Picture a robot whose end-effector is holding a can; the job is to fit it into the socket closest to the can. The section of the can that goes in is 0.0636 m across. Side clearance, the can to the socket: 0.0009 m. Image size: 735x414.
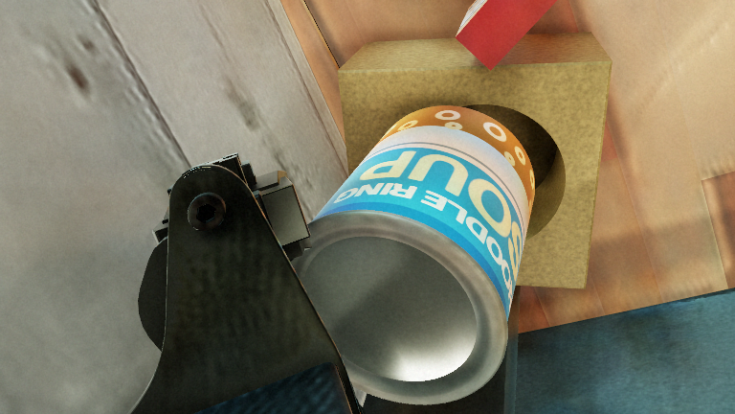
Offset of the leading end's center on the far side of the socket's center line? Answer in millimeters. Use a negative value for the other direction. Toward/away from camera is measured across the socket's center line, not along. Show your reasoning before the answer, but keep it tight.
Leading end at (450, 183), socket at (480, 182)
Gap along the axis ≈ 10.2 mm
Pushed straight in, it lands at (452, 172)
Its miss has a component of 6.3 px toward the camera
Scale that way ≈ 2.24 px/mm
Offset = 6.3 / 2.24 = 2.8 mm
Final answer: -2.8

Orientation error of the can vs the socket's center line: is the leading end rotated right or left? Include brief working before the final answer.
Leading end at (450, 183)
50 mm back along its center line: (414, 254)
If it were straight, that would be at (436, 252)
The difference has a component of 21.7 px left
At about 3.2 px/mm, that's 21.7 / 3.2 = 6.8 mm
Its rear end leans asin(6.8 / 50) = 8° that way, so its leading end points right
Final answer: Right

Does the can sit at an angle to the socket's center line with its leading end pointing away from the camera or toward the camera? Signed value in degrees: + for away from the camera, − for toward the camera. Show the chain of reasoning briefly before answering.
Leading end at (450, 183)
50 mm back along its center line: (414, 254)
If it were straight, that would be at (436, 252)
The difference has a component of 6.8 px away from the camera
At about 2.67 px/mm, that's 6.8 / 2.67 = 2.5 mm
Its rear end leans asin(2.5 / 50) = 3° that way, so its leading end points toward the camera
Final answer: -3

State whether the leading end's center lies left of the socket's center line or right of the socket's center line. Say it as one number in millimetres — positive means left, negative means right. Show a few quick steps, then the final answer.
Leading end at (450, 183), socket at (480, 182)
Gap along the axis ≈ 10.2 mm
Pushed straight in, it lands at (452, 172)
Its miss has a component of 29.0 px left
Scale that way ≈ 2.5 px/mm
Offset = 29.0 / 2.5 = 11.6 mm
Final answer: 11.6

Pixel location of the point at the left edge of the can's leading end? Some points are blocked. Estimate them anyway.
(373, 168)

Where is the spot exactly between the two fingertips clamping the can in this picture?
(282, 316)

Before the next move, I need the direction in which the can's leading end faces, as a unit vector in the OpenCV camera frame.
[0.35, -0.49, 0.80]
